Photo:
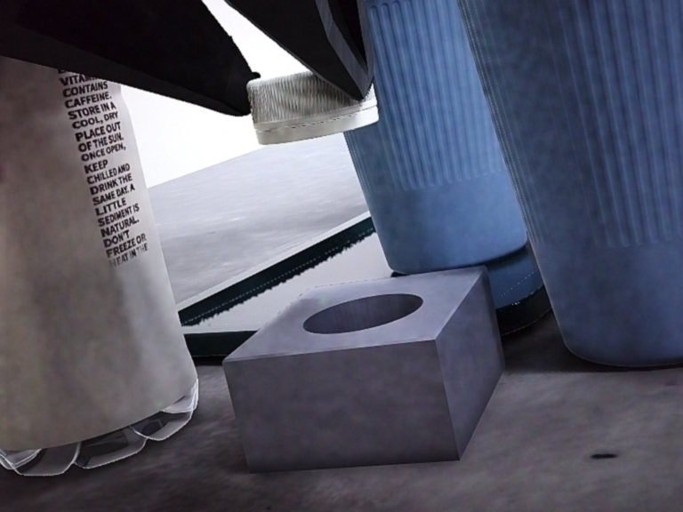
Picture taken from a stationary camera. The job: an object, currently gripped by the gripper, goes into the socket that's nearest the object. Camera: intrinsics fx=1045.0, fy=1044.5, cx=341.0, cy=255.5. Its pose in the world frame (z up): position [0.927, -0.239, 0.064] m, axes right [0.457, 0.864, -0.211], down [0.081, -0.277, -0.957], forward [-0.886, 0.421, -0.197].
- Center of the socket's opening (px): (362, 312)
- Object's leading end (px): (318, 131)
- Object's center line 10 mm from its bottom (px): (310, 90)
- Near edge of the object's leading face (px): (319, 137)
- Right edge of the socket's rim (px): (422, 299)
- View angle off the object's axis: 85°
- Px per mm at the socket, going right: 3.9
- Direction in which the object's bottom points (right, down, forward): [0.19, 0.96, 0.21]

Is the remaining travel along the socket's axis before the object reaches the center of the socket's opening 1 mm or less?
No
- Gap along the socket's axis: 48.0 mm
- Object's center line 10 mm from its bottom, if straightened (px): (309, 91)
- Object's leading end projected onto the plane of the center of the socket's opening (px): (359, 318)

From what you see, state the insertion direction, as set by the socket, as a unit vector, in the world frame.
[0.00, 0.00, -1.00]

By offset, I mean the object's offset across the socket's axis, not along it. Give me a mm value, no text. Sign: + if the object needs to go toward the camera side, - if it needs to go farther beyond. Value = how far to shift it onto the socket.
-4.3

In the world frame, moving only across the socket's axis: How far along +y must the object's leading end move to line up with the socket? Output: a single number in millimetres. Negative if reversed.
2.8

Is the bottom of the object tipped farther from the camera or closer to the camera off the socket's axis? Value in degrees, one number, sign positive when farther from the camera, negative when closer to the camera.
1

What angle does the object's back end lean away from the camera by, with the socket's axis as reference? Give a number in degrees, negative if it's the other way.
-1

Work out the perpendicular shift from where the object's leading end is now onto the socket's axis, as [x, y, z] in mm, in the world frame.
[-3.4, 2.8, 0.0]

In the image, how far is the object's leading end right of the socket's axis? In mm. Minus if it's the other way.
-1.0

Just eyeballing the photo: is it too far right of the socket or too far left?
It's too far left.

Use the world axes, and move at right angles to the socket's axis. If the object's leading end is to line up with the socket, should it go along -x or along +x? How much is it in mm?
3.4 mm -x

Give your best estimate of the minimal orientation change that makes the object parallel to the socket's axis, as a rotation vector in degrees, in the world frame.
[1, -1, 0]
